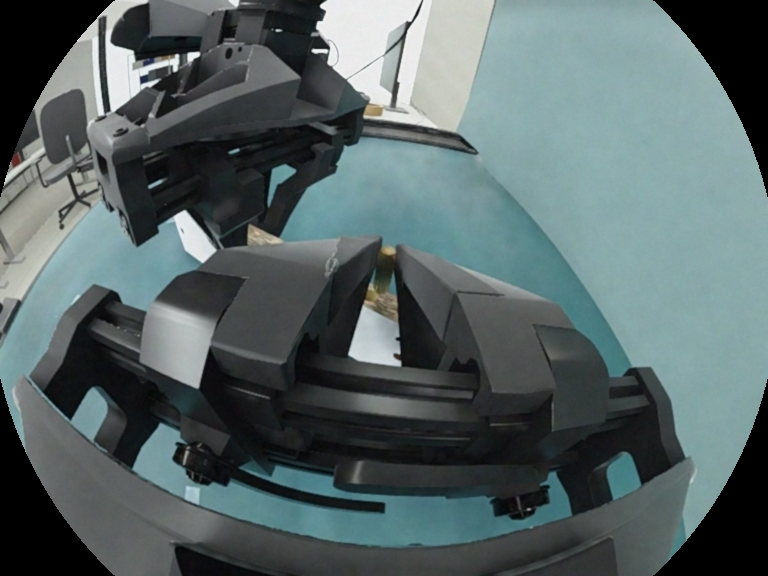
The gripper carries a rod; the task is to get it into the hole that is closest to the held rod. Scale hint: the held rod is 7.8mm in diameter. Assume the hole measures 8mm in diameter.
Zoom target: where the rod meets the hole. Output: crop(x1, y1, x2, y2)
crop(320, 230, 420, 330)
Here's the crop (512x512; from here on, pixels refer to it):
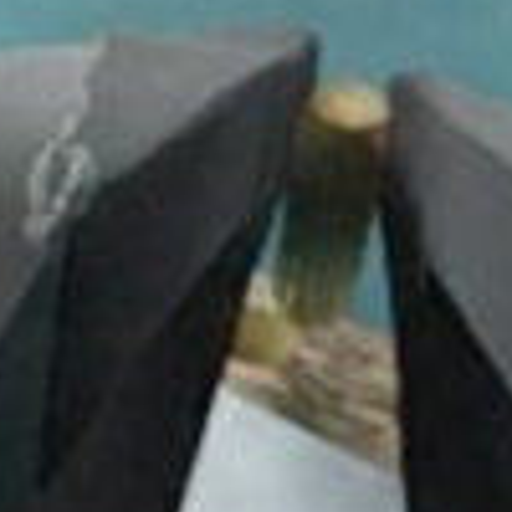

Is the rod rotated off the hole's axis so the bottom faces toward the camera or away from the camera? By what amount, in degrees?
Away, 0.7°

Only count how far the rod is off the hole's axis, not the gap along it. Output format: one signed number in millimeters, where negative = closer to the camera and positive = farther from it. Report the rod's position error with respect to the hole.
-2

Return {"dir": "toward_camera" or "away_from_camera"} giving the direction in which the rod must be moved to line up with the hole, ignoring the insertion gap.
{"dir": "away_from_camera"}

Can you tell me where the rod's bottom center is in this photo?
(309, 309)

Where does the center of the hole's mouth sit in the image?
(253, 335)

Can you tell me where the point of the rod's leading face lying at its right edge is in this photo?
(347, 316)

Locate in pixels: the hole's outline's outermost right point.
(294, 343)

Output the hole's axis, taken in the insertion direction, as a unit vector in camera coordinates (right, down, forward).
[-0.16, 0.68, 0.71]

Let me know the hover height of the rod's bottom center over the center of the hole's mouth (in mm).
7 mm

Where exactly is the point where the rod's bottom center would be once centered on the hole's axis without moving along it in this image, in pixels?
(262, 286)

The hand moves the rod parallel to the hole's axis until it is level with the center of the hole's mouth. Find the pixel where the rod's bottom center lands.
(298, 358)
